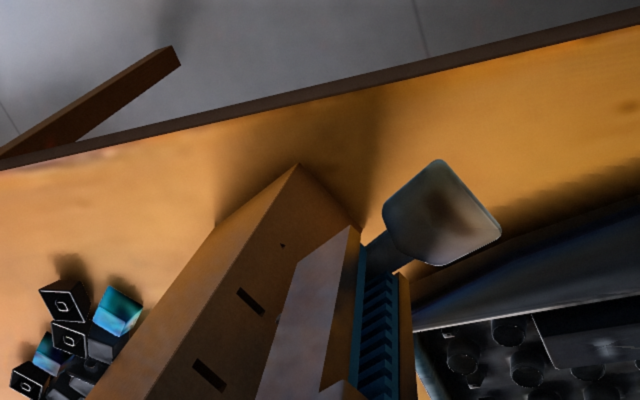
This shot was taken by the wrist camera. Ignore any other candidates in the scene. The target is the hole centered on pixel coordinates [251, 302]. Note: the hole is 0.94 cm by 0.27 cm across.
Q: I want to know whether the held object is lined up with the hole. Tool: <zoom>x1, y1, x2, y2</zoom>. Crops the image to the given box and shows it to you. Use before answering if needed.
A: <zoom>160, 230, 330, 400</zoom>
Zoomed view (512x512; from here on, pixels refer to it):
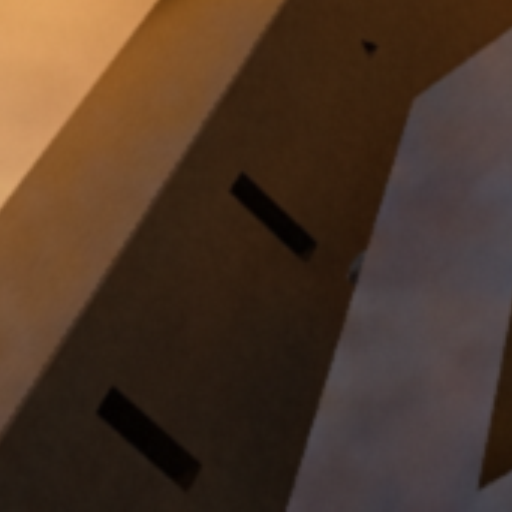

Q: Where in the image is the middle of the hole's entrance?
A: [274, 218]

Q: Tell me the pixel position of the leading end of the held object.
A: [368, 289]

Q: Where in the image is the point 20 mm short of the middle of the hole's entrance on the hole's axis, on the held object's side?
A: [431, 119]

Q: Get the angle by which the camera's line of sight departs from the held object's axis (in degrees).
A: 51.8 degrees

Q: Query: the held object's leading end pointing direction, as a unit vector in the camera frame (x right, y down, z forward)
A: [-0.69, 0.55, 0.47]

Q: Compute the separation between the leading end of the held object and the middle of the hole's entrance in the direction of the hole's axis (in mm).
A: 4 mm

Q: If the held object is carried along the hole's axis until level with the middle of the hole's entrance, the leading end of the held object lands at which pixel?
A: [337, 306]

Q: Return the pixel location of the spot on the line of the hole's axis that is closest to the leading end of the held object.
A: [303, 199]

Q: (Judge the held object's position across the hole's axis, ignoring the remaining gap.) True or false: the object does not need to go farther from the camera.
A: True

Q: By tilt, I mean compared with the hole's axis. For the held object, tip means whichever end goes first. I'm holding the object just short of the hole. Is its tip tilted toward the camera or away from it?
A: Toward the camera.

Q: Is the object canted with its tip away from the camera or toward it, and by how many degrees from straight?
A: Tip toward the camera, 4.5°

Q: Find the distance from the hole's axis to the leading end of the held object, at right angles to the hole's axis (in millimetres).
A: 9 mm
